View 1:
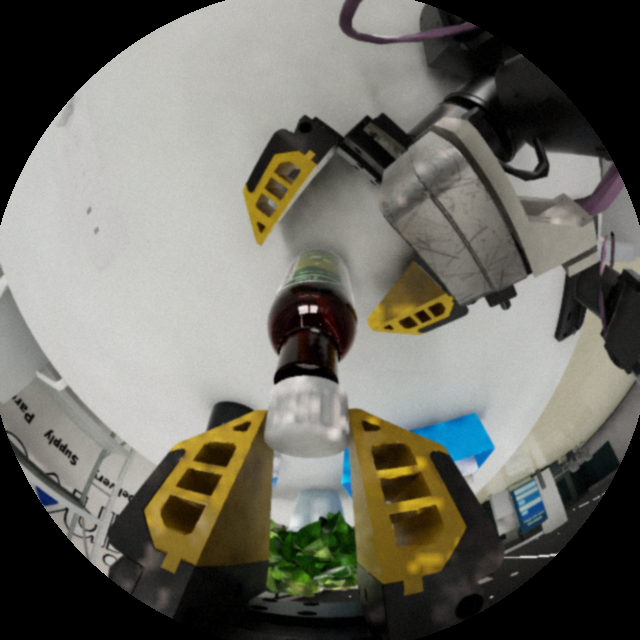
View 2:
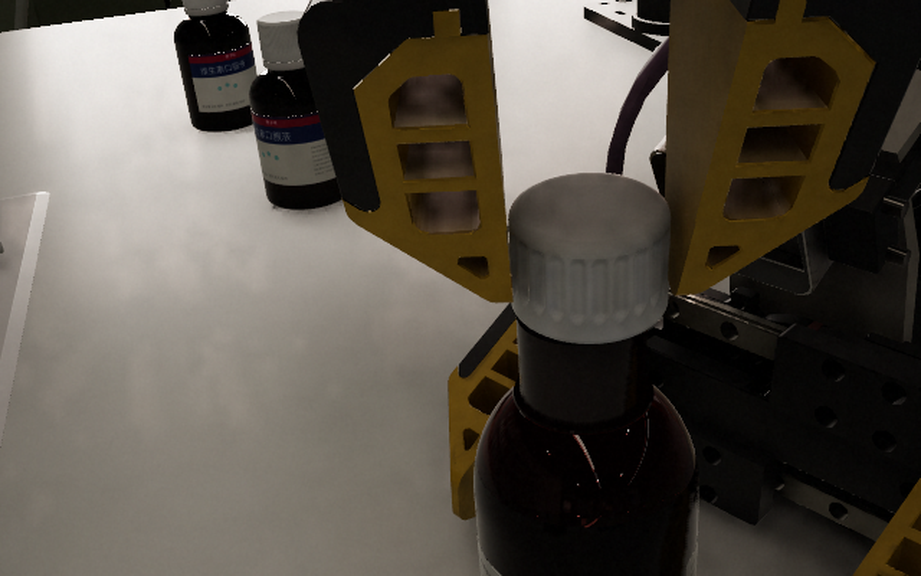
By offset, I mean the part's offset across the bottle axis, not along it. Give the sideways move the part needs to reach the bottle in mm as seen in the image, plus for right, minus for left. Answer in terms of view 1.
-2 mm
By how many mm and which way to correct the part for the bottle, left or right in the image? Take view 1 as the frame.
2 mm left
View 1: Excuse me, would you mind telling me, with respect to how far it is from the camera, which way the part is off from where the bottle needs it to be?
Too far from the camera
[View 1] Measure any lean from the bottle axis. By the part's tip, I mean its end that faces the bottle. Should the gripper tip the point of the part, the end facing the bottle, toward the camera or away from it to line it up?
Away from it
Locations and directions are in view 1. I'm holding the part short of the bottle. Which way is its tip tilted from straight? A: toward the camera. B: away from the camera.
A
